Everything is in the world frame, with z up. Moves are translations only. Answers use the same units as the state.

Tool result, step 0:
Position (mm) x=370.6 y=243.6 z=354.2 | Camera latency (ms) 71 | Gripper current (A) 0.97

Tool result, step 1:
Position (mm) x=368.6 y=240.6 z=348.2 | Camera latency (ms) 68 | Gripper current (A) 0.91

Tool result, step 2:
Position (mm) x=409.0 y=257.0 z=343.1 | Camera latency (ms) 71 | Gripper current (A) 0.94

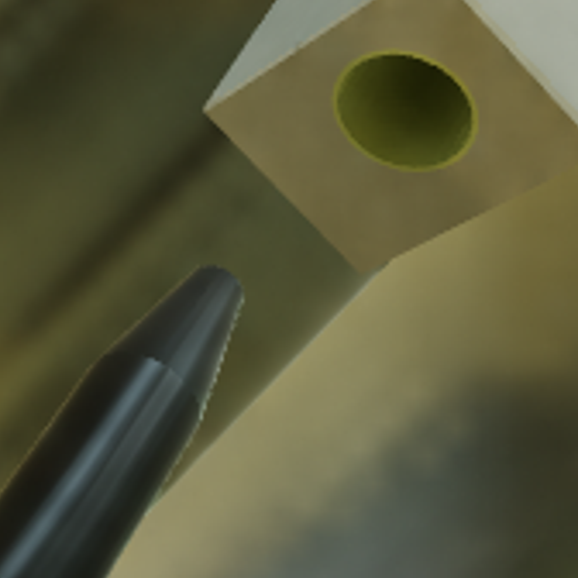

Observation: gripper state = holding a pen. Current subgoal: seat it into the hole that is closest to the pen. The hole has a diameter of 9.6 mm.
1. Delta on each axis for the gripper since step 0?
x=38.4 y=13.4 z=-11.1
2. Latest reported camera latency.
71 ms
